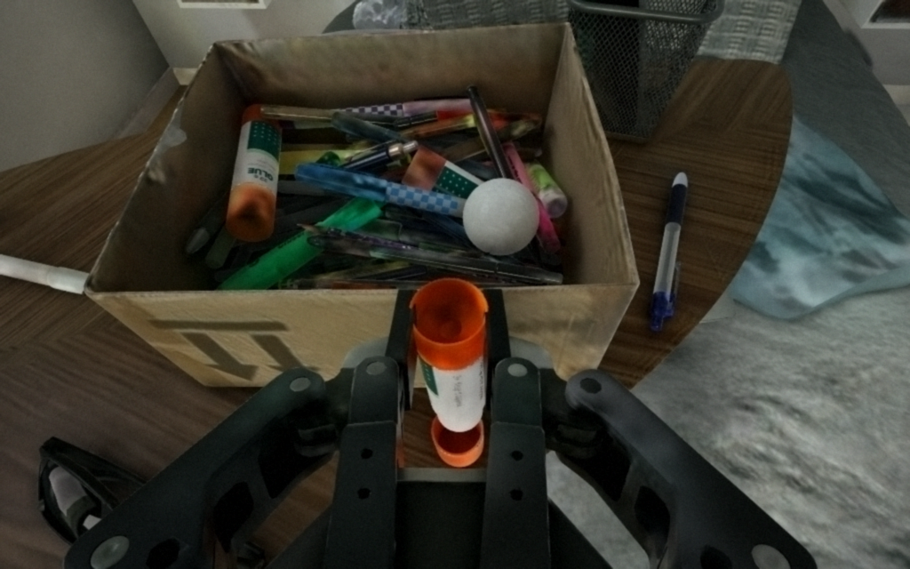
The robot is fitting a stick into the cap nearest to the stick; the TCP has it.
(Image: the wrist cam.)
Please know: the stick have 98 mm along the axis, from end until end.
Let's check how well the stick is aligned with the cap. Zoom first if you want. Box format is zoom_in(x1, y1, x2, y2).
zoom_in(360, 330, 530, 500)
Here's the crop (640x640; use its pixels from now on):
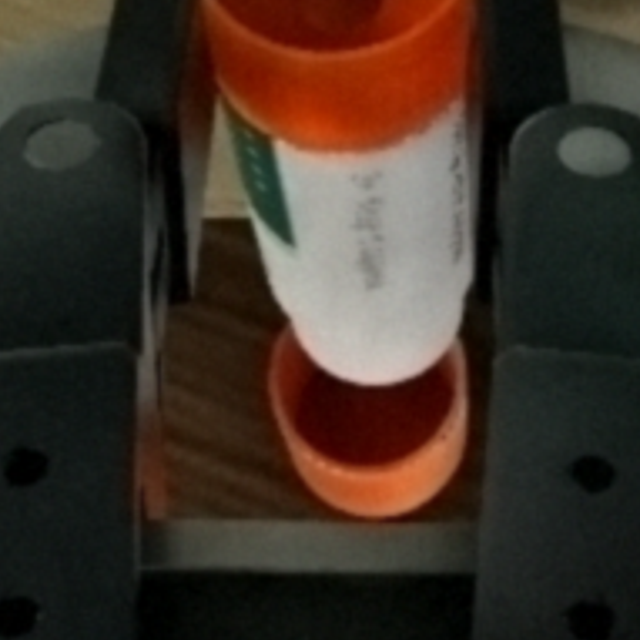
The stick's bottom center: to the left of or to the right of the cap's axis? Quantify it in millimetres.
2.9 mm right
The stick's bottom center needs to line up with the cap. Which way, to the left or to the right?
left
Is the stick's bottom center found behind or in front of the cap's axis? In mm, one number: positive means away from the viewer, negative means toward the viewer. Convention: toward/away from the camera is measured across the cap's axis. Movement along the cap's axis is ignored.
8.4
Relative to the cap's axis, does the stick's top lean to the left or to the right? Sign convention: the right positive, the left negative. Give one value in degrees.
1
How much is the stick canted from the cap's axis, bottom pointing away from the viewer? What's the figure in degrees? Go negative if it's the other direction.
1
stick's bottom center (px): (375, 296)
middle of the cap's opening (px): (367, 373)
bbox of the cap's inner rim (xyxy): [279, 287, 455, 464]
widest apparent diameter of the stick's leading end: 175 px
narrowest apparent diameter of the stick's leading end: 171 px
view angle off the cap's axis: 17°
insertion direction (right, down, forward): [0.06, 0.56, 0.83]
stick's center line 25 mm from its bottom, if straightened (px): (365, 226)
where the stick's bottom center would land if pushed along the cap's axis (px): (377, 309)
